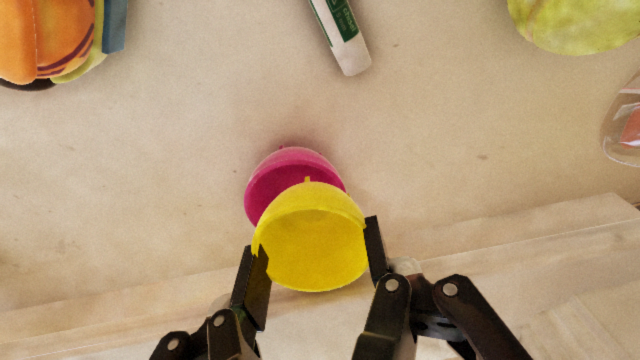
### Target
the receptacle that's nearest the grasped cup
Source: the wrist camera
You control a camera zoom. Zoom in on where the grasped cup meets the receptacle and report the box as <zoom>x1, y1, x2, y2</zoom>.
<zoom>200, 120, 430, 350</zoom>
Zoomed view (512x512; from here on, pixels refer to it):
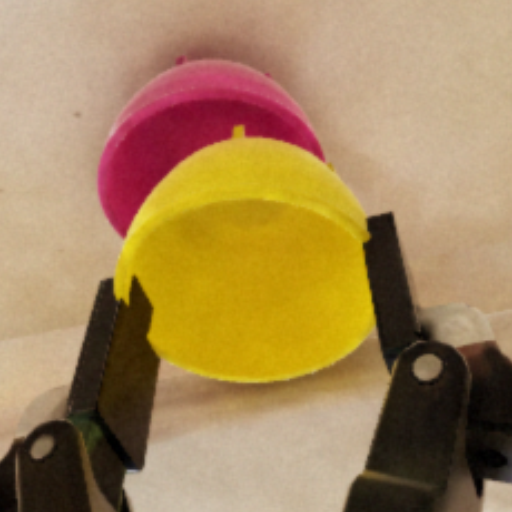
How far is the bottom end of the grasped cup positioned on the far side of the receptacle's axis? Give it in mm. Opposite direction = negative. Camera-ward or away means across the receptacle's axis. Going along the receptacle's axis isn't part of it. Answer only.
1.3
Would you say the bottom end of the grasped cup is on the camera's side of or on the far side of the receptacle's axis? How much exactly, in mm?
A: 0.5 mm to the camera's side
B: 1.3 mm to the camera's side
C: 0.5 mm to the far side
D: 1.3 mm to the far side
D
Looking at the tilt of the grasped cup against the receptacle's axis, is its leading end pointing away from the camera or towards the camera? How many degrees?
0°
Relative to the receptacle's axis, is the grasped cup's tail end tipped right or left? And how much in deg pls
left, 5°
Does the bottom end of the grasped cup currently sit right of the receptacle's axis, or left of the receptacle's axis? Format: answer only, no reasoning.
right
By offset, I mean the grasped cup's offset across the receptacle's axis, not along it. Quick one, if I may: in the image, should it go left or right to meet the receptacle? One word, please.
left
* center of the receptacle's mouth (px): [213, 189]
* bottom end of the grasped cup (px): [253, 196]
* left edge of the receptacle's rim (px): [106, 197]
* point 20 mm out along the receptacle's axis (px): [215, 242]
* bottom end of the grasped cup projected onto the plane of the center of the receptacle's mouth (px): [252, 190]
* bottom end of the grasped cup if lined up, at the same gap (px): [214, 195]
